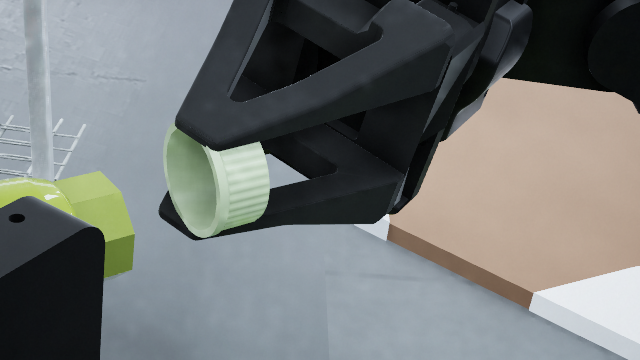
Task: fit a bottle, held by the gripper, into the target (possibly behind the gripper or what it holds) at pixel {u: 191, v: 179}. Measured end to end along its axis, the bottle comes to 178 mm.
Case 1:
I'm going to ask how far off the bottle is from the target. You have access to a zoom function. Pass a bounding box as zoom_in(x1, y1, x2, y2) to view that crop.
zoom_in(0, 10, 350, 360)
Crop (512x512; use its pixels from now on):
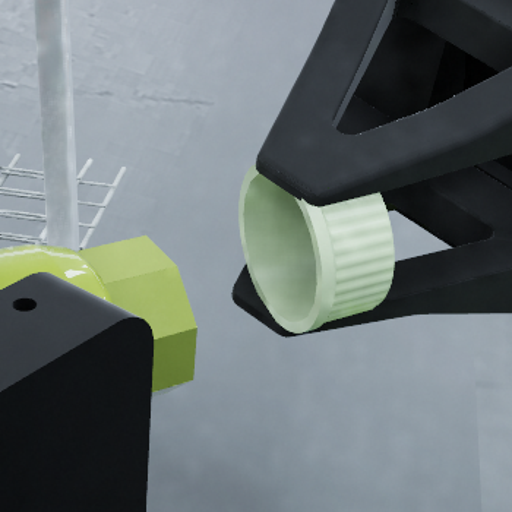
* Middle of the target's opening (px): (279, 248)
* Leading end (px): (158, 314)
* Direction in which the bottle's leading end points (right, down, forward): [0.78, -0.22, 0.59]
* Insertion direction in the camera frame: [0.82, -0.23, 0.52]
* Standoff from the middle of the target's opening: 30 mm
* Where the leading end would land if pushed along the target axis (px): (318, 271)
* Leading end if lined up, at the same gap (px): (124, 288)

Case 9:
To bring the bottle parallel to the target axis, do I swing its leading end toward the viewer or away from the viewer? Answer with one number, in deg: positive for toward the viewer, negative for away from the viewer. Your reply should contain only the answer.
5

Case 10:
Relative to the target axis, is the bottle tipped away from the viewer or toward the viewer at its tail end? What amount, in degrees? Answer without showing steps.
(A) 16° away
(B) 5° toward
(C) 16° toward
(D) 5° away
B

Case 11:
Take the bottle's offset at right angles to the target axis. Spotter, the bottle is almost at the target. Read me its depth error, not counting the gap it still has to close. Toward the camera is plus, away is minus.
+13 mm

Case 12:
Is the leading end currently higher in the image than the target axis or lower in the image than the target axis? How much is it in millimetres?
Lower, 6 mm

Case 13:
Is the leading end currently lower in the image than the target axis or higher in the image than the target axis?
Lower
